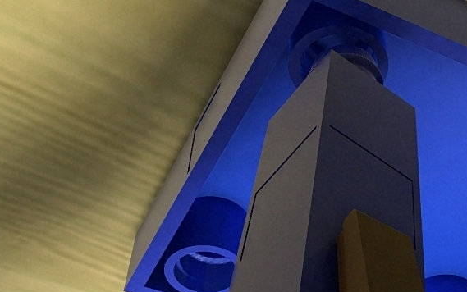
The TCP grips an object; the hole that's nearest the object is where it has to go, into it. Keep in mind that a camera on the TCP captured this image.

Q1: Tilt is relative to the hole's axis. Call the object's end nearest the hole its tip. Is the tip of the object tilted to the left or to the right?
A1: The tip is tilted to the right.

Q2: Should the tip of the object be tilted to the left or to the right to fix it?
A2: The tip should be tilted to the left.

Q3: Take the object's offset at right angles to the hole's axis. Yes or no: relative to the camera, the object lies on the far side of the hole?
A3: No

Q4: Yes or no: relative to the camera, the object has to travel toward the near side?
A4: No

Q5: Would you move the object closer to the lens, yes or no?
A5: No

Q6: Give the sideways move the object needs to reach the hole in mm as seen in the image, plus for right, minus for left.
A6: -1.9 mm

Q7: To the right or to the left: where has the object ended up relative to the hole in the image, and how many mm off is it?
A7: To the right, 1.9 mm

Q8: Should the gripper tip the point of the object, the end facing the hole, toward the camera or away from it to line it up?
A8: Toward the camera

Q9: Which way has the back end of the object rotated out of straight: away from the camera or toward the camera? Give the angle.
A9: Toward the camera, 9°

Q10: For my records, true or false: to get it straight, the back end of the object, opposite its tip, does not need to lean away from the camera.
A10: False
